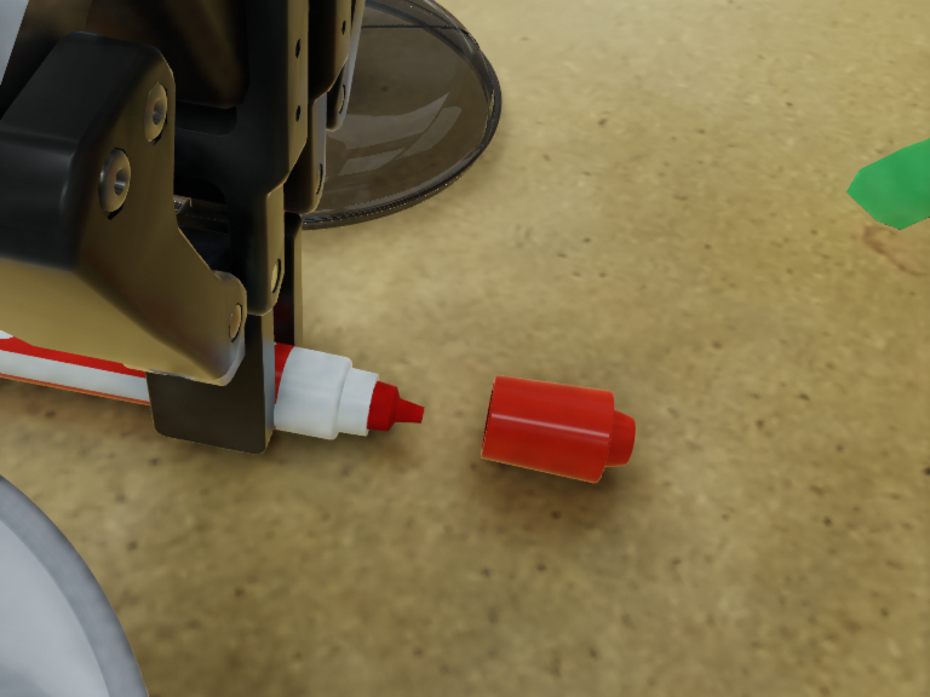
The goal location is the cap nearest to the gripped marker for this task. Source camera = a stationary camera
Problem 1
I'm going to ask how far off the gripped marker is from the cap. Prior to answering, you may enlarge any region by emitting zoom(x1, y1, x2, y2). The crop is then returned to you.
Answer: zoom(270, 330, 590, 650)
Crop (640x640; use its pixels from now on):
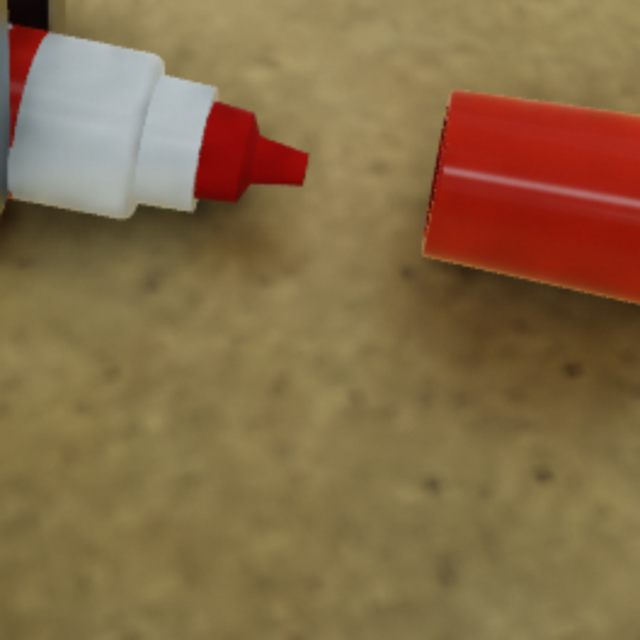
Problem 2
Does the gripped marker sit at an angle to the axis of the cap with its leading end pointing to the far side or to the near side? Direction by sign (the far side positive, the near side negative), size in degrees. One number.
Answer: 1
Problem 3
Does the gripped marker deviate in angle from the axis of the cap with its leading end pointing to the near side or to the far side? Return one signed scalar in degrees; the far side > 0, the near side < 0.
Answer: 1
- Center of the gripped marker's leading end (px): x=305, y=169
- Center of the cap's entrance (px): x=436, y=172
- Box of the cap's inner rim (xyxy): [424, 104, 448, 239]
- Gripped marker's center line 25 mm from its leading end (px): x=54, y=119
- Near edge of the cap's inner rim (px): x=438, y=171
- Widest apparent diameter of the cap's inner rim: 138 px
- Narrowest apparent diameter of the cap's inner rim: 4 px
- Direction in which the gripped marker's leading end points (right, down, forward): [0.98, 0.19, 0.00]
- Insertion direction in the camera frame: [0.98, 0.18, -0.01]
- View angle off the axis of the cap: 88°
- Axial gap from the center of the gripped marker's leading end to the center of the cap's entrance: 12.5 mm
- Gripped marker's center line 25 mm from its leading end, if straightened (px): x=53, y=124
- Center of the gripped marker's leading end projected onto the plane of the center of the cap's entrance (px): x=432, y=192
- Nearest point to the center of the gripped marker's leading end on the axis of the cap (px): x=309, y=149
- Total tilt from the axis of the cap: 1°
